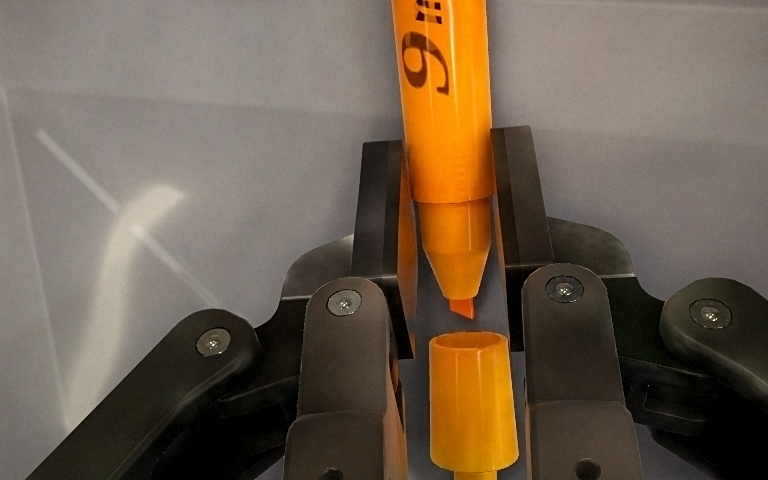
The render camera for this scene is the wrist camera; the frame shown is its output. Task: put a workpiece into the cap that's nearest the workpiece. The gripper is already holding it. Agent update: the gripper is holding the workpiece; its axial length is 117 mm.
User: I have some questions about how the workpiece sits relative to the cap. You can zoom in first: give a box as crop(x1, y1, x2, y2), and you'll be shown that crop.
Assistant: crop(340, 120, 600, 380)
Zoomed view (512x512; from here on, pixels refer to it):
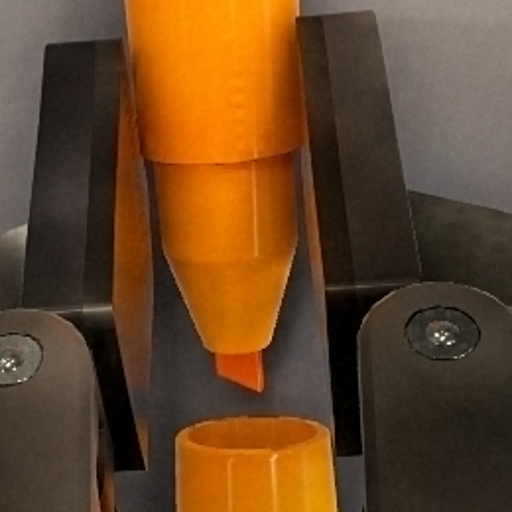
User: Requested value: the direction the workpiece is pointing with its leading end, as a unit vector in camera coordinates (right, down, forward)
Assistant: [0.10, 0.96, 0.25]
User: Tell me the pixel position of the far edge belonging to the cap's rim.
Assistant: (251, 418)
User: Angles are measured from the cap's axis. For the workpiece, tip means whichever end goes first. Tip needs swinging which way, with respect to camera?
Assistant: Toward the camera.
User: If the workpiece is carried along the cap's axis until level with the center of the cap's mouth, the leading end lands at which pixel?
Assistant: (248, 428)
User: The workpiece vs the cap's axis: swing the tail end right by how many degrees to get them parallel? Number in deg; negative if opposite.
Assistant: 1
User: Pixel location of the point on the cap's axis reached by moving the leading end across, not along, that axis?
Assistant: (250, 393)
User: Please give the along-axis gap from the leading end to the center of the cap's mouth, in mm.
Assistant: 4.2 mm
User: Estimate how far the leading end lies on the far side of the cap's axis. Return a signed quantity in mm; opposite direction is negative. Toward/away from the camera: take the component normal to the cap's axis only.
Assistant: 1.9
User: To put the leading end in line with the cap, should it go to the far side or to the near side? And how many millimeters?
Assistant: Near side, 1.9 mm
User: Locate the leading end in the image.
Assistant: (246, 389)
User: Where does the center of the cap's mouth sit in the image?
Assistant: (252, 433)
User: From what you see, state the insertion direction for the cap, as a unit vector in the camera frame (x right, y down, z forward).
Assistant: [0.06, 0.99, 0.10]
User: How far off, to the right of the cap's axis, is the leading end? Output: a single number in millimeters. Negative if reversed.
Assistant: -0.4
